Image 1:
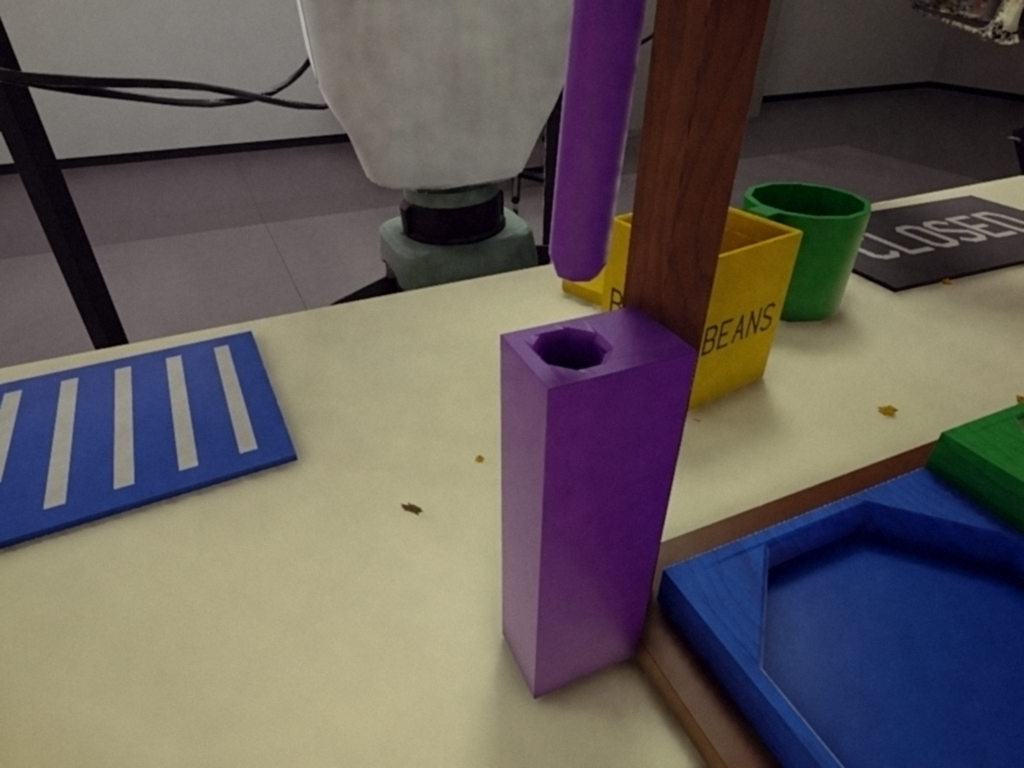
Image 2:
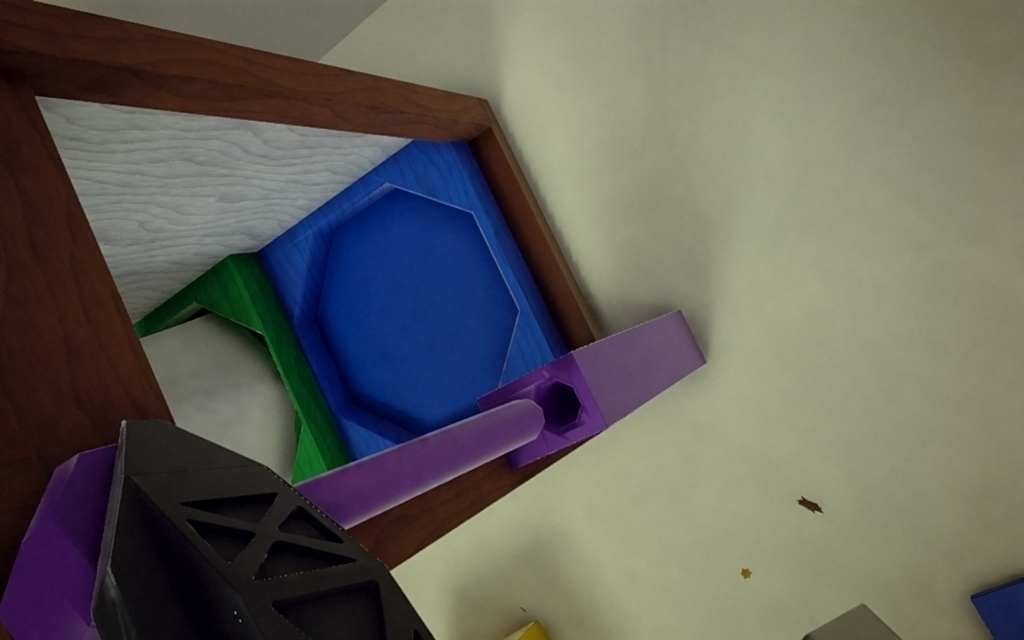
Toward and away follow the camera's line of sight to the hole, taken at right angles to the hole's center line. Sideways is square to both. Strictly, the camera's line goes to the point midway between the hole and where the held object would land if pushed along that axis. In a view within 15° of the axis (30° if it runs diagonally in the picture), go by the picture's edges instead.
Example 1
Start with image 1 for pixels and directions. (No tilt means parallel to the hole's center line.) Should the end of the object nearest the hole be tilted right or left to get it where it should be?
right
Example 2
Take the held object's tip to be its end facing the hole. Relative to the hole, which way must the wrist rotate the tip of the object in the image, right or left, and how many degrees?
Right, 2.8 degrees
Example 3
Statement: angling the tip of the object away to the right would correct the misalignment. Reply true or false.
true
